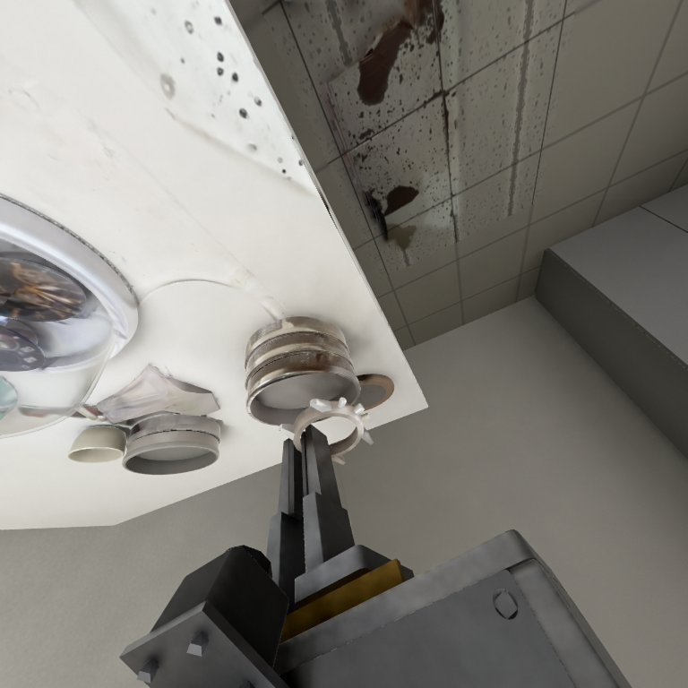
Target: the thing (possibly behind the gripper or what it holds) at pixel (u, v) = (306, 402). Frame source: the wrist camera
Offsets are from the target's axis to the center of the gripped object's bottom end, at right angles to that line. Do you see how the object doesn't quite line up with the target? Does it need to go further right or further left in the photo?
It needs to go further left.
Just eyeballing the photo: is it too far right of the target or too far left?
It's too far right.
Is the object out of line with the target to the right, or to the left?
right
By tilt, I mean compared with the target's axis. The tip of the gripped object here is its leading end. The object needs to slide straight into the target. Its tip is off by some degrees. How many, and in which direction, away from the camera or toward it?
20 degrees, away from the camera.
